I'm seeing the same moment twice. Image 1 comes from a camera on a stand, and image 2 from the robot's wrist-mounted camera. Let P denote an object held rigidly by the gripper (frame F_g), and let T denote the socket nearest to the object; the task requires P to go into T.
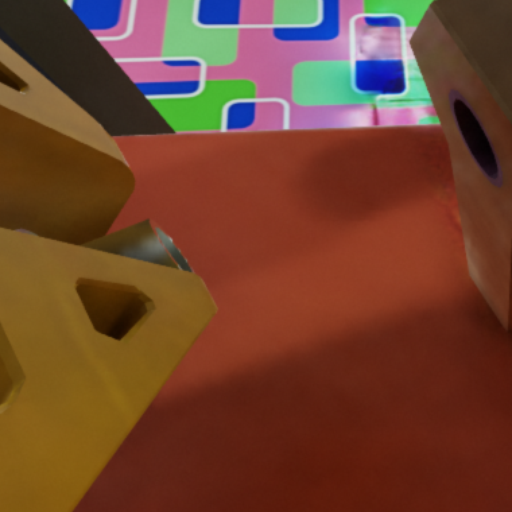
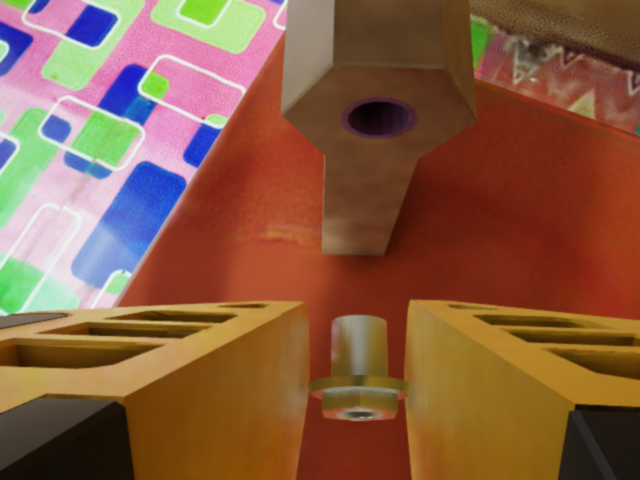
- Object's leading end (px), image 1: [175, 253]
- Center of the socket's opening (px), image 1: [475, 140]
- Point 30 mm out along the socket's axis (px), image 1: [211, 254]
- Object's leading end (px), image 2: [359, 322]
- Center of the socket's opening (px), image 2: [378, 119]
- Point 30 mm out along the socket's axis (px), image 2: [379, 299]
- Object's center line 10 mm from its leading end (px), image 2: [359, 393]
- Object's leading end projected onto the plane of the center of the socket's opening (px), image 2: [360, 124]
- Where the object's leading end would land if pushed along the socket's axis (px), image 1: [464, 131]
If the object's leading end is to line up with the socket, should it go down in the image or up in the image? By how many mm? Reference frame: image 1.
Down, 1 mm
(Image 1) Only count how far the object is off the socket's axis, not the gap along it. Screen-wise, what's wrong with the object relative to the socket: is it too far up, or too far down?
It's too far up on the screen.
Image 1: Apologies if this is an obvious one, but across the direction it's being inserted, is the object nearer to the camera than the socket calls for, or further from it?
further
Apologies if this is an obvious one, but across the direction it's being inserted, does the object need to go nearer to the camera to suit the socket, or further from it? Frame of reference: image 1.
nearer
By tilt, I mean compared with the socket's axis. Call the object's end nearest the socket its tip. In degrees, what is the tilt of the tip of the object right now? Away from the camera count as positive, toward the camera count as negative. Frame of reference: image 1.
+2°
